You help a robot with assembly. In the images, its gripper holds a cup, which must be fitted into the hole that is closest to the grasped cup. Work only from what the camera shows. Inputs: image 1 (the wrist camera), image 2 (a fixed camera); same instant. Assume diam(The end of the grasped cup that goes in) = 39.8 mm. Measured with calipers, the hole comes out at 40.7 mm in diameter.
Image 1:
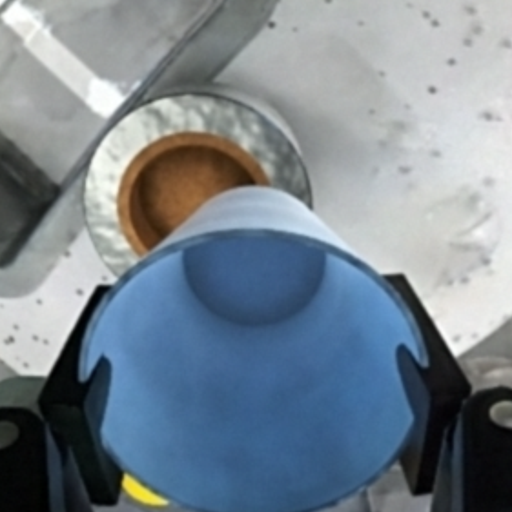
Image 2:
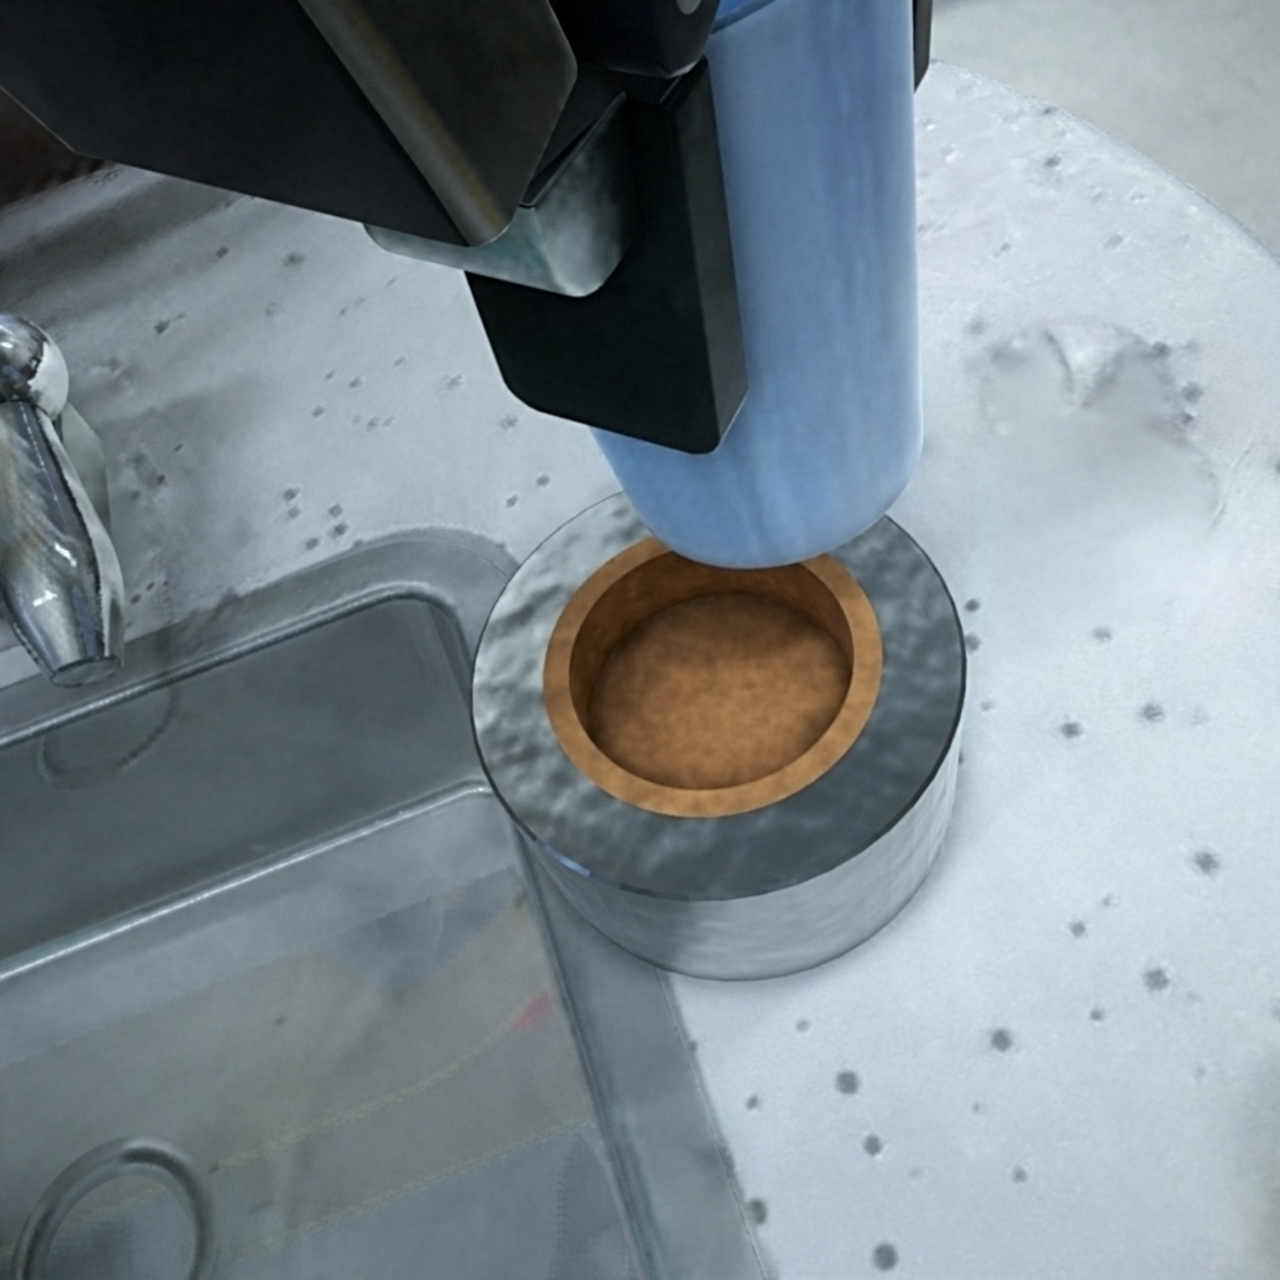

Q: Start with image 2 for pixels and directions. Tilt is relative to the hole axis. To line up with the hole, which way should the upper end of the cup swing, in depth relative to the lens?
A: Toward the lens

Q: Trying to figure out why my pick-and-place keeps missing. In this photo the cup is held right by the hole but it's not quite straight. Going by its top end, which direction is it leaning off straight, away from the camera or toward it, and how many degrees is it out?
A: Away from the camera, 5°

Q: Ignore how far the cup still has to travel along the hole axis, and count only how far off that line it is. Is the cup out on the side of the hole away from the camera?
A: Yes

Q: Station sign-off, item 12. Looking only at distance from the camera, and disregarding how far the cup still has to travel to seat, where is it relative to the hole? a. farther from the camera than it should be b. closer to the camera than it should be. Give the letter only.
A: a

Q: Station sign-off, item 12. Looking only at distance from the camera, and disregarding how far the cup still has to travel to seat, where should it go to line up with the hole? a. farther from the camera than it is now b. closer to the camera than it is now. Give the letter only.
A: b

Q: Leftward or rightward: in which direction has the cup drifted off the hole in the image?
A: Rightward

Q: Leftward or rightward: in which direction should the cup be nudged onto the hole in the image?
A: Leftward

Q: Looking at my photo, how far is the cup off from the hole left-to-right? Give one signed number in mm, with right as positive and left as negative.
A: +14 mm

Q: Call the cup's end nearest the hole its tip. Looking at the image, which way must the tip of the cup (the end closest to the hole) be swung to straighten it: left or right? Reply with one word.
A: left

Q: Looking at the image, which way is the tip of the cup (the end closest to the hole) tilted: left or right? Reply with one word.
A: right

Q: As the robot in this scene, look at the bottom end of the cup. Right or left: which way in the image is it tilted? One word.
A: right
